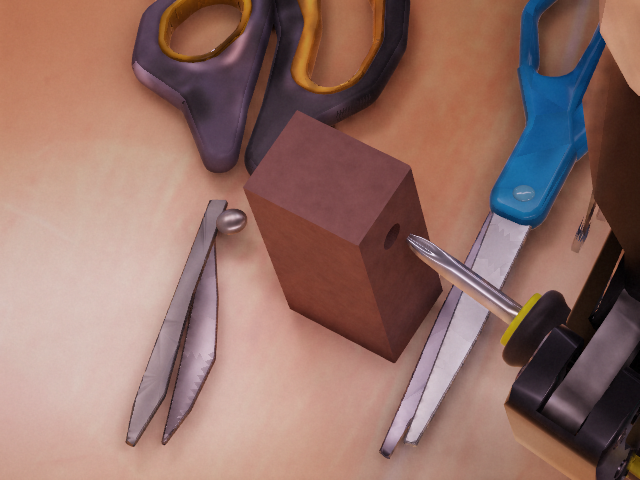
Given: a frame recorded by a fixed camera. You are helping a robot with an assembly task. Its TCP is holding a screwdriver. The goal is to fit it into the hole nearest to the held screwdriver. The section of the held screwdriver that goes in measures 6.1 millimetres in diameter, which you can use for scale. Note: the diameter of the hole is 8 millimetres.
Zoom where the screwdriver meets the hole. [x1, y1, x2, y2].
[350, 160, 530, 340]
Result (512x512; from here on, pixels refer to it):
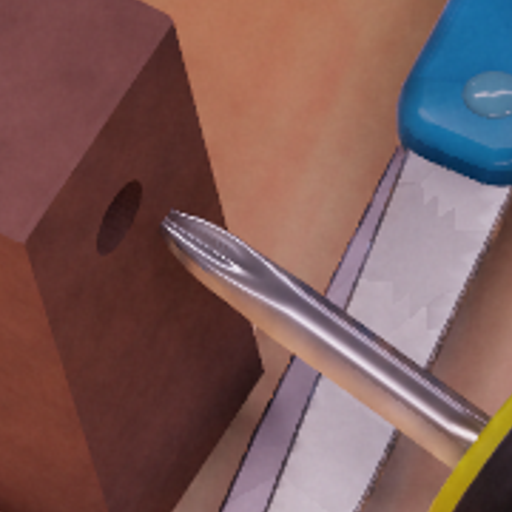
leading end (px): (164, 220)
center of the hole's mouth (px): (119, 218)
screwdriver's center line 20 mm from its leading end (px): (334, 344)
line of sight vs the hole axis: 70 deg
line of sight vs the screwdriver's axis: 83 deg
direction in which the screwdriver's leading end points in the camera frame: [-0.80, -0.59, 0.14]
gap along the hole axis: 2.7 mm
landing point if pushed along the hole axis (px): (141, 208)
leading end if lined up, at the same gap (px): (142, 230)
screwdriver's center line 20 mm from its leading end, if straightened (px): (343, 310)

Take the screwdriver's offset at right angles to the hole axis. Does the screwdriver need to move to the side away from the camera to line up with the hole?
No

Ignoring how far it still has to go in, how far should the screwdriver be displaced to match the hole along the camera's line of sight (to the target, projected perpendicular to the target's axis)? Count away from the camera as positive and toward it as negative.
-4.3 mm

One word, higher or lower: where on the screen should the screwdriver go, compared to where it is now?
lower

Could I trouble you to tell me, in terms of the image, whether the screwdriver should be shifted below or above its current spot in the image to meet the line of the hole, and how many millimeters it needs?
Below, 1.8 mm

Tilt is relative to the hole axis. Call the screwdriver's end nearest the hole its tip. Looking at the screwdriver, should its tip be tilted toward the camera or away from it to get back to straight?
away

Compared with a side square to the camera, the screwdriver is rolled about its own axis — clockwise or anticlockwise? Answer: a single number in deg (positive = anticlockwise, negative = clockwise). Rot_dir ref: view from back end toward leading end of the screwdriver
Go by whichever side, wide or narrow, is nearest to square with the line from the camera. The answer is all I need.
-18

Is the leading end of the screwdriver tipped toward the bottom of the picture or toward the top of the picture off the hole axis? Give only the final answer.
up
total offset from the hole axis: 4.6 mm
